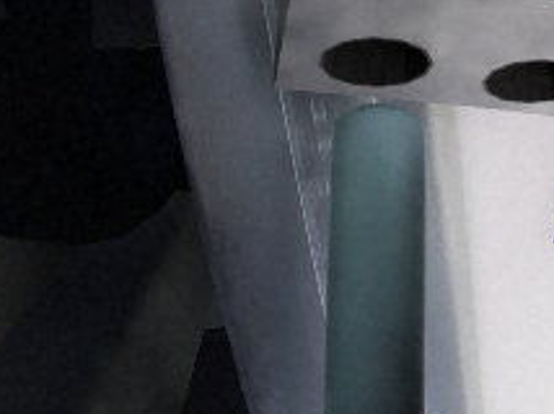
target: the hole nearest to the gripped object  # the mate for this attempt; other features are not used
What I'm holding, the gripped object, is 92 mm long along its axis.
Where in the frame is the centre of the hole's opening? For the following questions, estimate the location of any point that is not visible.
(376, 63)

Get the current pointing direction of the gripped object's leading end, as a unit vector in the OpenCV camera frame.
[0.02, -0.97, 0.23]

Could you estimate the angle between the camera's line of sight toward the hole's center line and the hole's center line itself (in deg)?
64

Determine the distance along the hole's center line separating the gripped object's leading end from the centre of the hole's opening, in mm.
8

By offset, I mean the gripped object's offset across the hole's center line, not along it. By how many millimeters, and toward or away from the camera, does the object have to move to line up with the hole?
5 mm toward the camera.

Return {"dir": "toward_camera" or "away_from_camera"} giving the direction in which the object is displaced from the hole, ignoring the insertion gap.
{"dir": "away_from_camera"}

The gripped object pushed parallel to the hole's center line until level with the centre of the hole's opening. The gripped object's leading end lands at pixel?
(379, 74)

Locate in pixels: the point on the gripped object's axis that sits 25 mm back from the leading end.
(376, 243)

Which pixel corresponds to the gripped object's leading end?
(379, 114)
